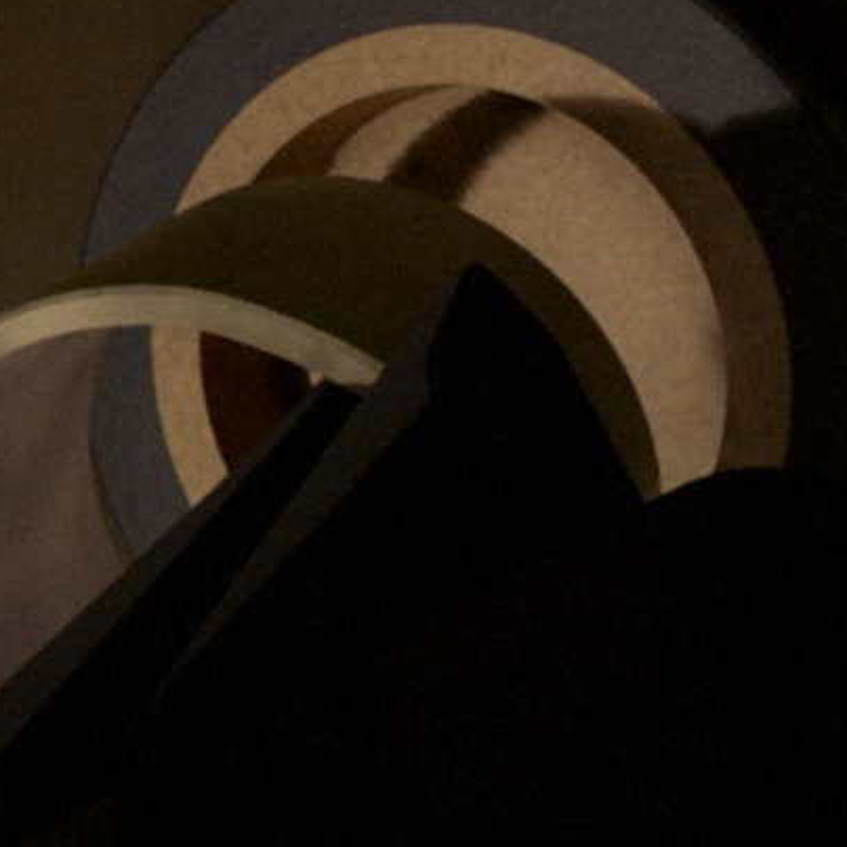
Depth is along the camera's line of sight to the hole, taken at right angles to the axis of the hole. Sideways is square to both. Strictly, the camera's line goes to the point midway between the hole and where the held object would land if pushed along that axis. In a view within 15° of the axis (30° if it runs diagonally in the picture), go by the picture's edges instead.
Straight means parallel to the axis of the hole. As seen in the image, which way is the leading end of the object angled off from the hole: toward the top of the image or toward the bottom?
top
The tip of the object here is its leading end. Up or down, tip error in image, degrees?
Up 11°
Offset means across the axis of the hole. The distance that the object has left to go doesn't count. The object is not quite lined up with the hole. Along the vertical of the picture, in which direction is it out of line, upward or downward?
Downward
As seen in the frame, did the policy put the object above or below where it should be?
Below
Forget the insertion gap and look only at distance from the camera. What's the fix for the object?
Move it toward the camera.
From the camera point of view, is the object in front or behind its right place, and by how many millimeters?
Behind, 5.6 mm
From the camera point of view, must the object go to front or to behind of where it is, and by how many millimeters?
To front, 5.6 mm
